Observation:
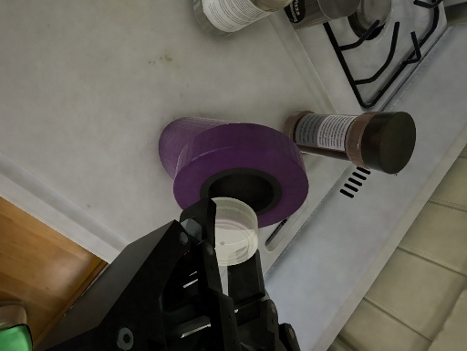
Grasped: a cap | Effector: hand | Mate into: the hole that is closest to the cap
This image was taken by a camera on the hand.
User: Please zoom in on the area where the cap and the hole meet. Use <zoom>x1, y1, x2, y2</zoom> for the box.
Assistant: <zoom>150, 130, 310, 290</zoom>
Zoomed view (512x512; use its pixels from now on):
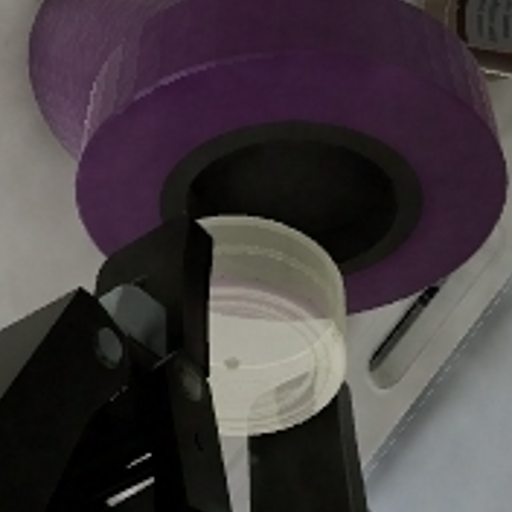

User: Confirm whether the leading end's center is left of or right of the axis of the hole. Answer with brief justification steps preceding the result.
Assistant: Leading end at (237, 296), hole at (291, 211)
Gap along the axis ≈ 22.7 mm
Pushed straight in, it lands at (239, 208)
Its miss has a component of 51.5 px left
Scale that way ≈ 4.49 px/mm
Offset = 51.5 / 4.49 = 11.5 mm
Answer: left

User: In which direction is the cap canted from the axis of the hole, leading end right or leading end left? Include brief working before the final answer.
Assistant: Leading end at (237, 296)
10 mm back along its center line: (234, 333)
If it were straight, that would be at (236, 340)
The difference has a component of 1.9 px left
At about 5.06 px/mm, that's 1.9 / 5.06 = 0.4 mm
Its tail end leans asin(0.4 / 10) = 2° that way, so its leading end points right
Answer: right

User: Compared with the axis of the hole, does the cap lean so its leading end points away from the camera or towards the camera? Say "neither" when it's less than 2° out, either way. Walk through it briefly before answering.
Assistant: If it were straight, the cap would be seen about 58° from end-on
It's seen about 46° from end-on
Its tail end leans 58 - 46 = 12° towards the camera, so its leading end points away from the camera
Answer: away

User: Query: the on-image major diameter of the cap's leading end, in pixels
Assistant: 213 px

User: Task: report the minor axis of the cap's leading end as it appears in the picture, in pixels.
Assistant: 153 px

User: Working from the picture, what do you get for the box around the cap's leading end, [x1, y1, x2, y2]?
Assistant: [131, 215, 343, 367]

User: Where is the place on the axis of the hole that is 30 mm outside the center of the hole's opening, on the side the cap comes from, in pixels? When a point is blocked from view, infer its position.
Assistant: (294, 330)

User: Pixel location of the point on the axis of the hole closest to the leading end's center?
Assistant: (293, 299)
